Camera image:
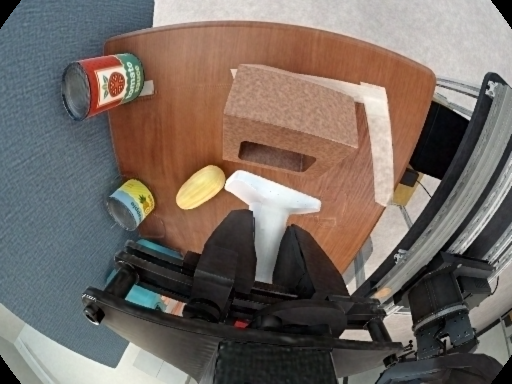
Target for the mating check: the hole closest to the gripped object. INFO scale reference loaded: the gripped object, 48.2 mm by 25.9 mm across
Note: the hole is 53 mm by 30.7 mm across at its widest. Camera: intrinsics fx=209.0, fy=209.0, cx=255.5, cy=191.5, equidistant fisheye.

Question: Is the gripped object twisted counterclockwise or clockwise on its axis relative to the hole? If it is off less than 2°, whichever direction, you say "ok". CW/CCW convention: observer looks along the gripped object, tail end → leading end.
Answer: Clockwise
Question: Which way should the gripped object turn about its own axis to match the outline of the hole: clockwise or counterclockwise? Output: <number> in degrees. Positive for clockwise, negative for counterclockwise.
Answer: -13
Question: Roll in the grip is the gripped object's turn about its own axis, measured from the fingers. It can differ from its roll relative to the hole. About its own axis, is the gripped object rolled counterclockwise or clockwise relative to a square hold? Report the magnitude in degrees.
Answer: Clockwise, 12°
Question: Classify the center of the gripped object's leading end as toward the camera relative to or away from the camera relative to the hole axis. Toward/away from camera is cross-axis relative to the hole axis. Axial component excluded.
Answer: Toward
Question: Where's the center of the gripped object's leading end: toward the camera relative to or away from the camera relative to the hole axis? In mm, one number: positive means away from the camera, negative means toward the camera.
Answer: -29
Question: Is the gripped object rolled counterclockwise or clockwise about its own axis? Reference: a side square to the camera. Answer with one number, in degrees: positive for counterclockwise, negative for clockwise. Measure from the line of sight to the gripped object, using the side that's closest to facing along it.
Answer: -22
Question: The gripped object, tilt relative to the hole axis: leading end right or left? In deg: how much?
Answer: Right, 5°
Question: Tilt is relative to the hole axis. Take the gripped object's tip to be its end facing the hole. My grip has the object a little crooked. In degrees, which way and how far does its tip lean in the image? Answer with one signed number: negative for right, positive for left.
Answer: -5°
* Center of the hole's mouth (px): (275, 158)
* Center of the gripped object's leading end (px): (274, 190)
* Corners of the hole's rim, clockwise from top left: (240, 139), (319, 158), (303, 173), (237, 159)
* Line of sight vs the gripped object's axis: 73°
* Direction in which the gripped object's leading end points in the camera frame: [0.25, -0.93, 0.27]
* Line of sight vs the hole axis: 64°
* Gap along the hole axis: 33 mm
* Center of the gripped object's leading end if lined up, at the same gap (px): (269, 202)
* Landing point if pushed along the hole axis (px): (281, 137)
